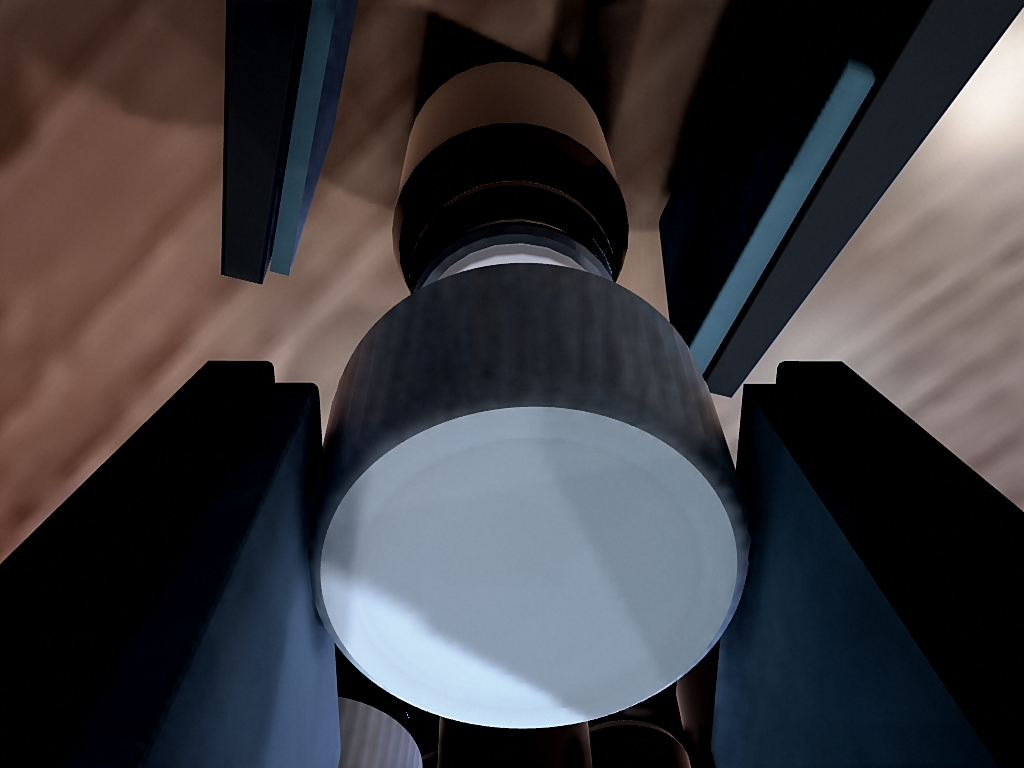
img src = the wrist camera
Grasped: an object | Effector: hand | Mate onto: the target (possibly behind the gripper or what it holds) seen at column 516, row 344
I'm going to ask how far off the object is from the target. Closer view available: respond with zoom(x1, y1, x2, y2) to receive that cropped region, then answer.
zoom(190, 40, 760, 610)
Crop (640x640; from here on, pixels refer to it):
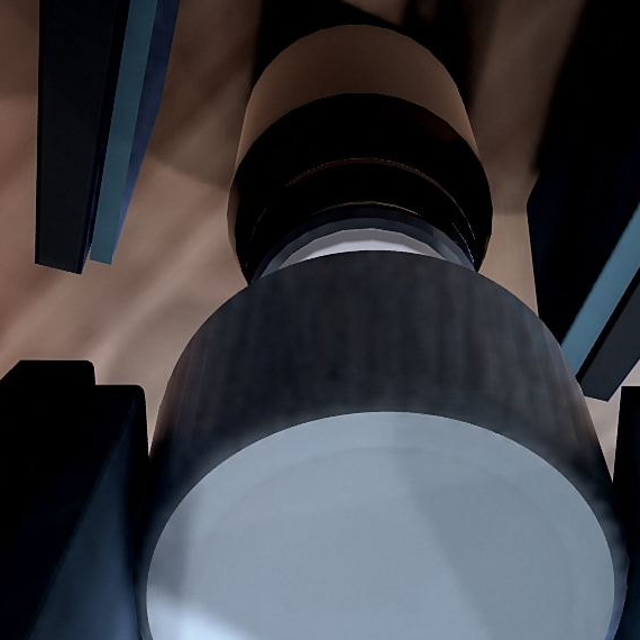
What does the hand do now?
It's lined up and straight, so guide it straight on.
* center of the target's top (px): x=366, y=341
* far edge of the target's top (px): x=370, y=434
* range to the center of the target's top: 8.9 cm
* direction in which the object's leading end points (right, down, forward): [-0.02, -0.50, 0.86]
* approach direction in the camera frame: [-0.02, -0.52, 0.85]
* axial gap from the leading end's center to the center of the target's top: 16.5 mm
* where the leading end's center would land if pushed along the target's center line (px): x=365, y=323
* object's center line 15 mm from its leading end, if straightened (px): x=380, y=602
